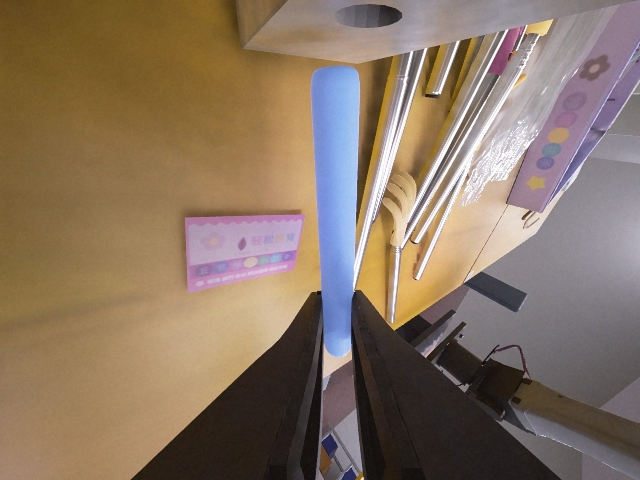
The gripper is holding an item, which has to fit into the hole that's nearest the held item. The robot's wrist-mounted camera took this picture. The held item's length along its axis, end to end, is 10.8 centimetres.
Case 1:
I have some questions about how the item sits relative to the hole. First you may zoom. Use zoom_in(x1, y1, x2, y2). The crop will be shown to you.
zoom_in(200, 0, 550, 350)
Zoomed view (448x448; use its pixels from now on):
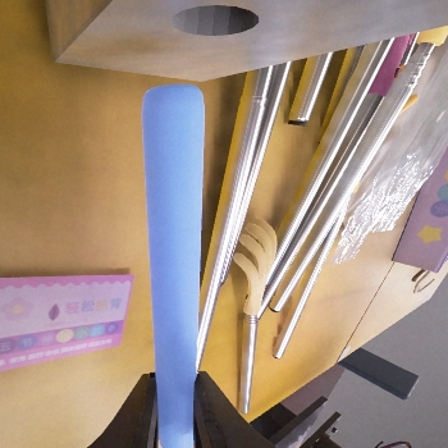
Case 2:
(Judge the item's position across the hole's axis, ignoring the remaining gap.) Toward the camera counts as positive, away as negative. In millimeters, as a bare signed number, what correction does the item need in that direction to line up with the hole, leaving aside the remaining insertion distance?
7.6
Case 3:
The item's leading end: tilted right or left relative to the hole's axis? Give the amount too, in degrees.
Left, 5°
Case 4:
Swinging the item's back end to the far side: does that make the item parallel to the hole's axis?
Yes
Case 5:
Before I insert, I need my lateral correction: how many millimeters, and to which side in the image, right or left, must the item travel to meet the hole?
6.3 mm, right
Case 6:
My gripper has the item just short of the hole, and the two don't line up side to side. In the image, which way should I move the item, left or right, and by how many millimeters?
Right, 6.3 mm
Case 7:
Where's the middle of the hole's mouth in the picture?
(214, 22)
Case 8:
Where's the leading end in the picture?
(172, 90)
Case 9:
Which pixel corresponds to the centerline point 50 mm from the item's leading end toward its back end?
(175, 313)
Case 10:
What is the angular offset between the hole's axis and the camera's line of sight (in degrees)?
76°
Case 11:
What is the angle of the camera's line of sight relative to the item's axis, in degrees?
79°
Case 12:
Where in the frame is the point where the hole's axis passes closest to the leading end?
(207, 85)
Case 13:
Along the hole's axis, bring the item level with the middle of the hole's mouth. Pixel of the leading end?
(175, 36)
